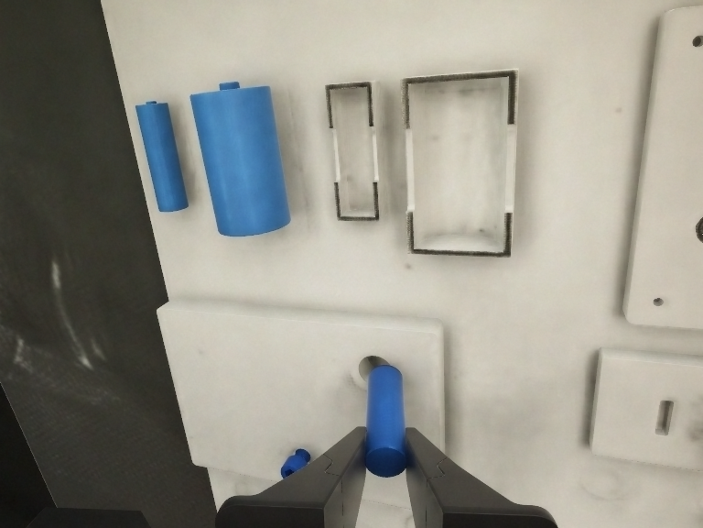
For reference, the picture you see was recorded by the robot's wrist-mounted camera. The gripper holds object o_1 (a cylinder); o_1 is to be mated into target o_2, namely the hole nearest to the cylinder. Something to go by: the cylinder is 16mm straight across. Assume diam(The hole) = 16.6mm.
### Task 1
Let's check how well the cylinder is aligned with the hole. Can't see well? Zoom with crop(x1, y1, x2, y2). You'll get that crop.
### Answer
crop(310, 310, 470, 470)
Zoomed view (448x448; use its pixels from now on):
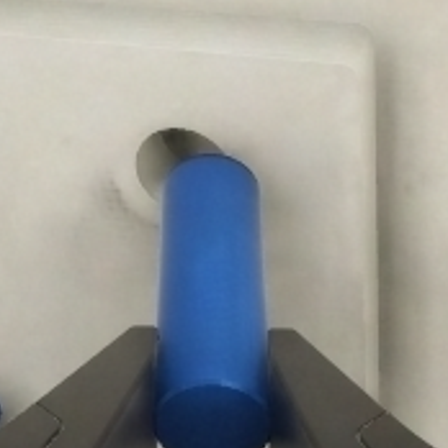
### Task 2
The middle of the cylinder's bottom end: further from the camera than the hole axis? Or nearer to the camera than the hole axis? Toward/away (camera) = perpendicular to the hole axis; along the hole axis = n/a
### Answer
Nearer
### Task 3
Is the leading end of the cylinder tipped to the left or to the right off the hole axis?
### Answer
Left
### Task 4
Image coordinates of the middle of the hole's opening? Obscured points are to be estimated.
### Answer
[183, 172]
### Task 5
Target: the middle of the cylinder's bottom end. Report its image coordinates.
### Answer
[210, 191]
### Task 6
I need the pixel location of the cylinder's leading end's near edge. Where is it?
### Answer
[228, 154]
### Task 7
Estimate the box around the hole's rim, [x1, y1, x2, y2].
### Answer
[135, 129, 231, 215]
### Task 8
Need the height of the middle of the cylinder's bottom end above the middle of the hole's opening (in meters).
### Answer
0.0043 m
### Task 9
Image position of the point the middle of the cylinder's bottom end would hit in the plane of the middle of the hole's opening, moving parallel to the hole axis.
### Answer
[217, 177]
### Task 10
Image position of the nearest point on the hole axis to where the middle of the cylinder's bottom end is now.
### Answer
[176, 187]
